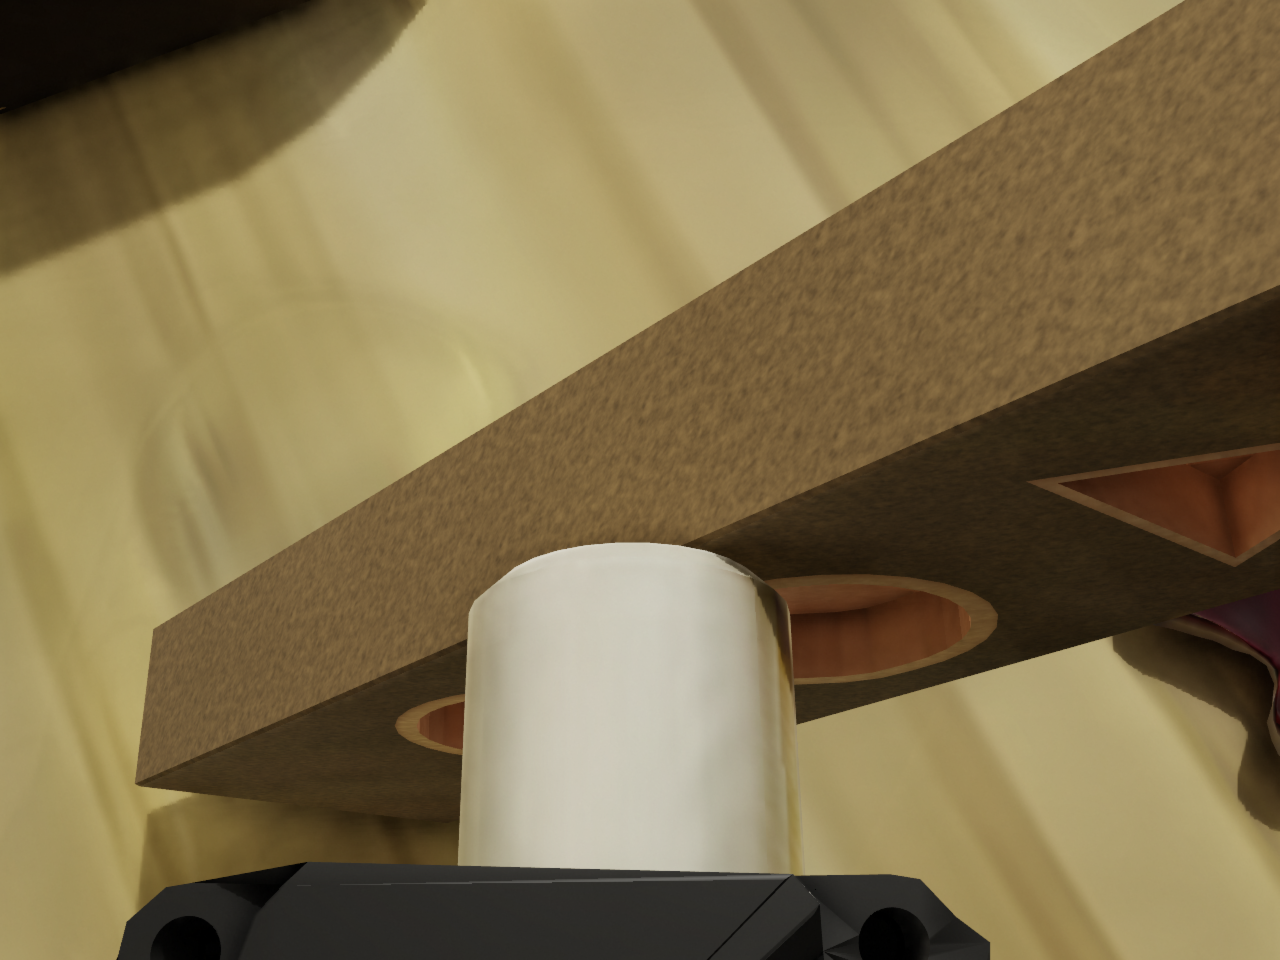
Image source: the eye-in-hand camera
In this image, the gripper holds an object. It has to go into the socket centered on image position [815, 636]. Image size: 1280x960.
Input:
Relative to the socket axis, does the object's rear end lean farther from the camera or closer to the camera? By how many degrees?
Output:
1° closer

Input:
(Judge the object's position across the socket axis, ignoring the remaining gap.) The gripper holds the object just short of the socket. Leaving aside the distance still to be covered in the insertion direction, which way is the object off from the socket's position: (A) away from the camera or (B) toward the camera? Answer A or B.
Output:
B

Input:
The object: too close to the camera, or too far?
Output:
Too close

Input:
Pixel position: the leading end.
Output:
(629, 592)

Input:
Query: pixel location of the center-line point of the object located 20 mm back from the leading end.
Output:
(630, 733)

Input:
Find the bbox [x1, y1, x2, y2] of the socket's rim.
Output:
[663, 584, 970, 678]

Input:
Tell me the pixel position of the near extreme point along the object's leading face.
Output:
(616, 538)

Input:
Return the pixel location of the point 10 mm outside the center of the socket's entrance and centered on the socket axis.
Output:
(820, 698)

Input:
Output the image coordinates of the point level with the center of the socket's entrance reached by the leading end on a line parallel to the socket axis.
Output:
(629, 582)
